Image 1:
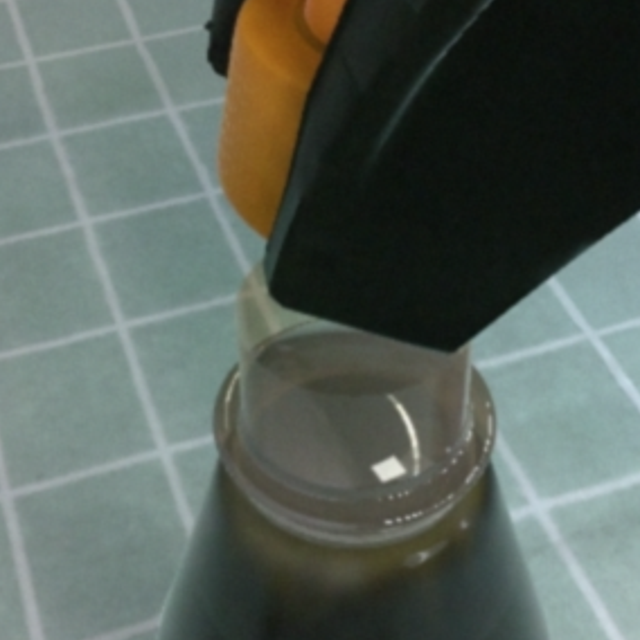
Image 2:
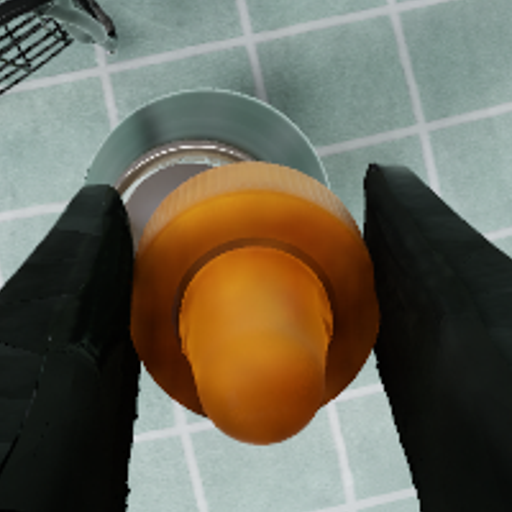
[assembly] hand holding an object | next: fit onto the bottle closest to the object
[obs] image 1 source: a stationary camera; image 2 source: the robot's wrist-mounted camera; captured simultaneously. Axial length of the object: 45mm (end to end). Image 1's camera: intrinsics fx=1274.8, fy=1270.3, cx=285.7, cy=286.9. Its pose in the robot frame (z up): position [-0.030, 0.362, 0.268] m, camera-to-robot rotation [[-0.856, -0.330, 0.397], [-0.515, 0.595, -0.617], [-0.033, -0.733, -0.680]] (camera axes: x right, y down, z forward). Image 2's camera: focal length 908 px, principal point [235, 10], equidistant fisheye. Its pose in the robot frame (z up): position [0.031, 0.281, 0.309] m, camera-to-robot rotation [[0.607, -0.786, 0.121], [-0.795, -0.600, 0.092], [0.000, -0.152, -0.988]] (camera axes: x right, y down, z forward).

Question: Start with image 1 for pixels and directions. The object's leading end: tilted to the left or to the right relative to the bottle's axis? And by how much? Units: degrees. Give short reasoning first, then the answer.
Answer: Leading end at [366, 179]
10 mm back along its center line: [381, 99]
If it were straight, that would be at [368, 99]
The difference has a component of 13.1 px to the right
At about 10.12 px/mm, that's 13.1 / 10.12 = 1.3 mm
Its back end leans asin(1.3 / 10) = 7° that way, so its leading end points to the left
Answer: 7° left

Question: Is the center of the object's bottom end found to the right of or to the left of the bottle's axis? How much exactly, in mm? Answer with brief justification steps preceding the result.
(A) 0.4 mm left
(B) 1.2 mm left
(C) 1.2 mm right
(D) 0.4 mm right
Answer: Leading end at [366, 179], bottle at [354, 396]
Gap along the axis ≈ 23.8 mm
Pushed straight on, it lands at [364, 339]
Its miss has a component of 10.3 px to the right
Scale that way ≈ 8.75 px/mm
Offset = 10.3 / 8.75 = 1.2 mm
Answer: C

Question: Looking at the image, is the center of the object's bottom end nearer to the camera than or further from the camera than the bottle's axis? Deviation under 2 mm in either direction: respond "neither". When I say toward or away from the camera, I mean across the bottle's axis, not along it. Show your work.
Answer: Leading end at [366, 179], bottle at [354, 396]
Gap along the axis ≈ 23.8 mm
Pushed straight on, it lands at [364, 339]
Its miss has a component of 56.7 px further from the camera
Scale that way ≈ 6.32 px/mm
Offset = 56.7 / 6.32 = 9.0 mm
Answer: further
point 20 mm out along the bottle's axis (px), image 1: [354, 263]
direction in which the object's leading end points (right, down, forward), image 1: [-0.10, 0.74, 0.66]
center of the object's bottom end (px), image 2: [251, 274]
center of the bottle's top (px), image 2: [195, 238]
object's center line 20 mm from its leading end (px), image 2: [255, 321]
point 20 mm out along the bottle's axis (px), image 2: [188, 252]
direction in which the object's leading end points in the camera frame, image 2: [-0.01, 0.02, 1.00]
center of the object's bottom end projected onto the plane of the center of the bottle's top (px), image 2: [248, 254]
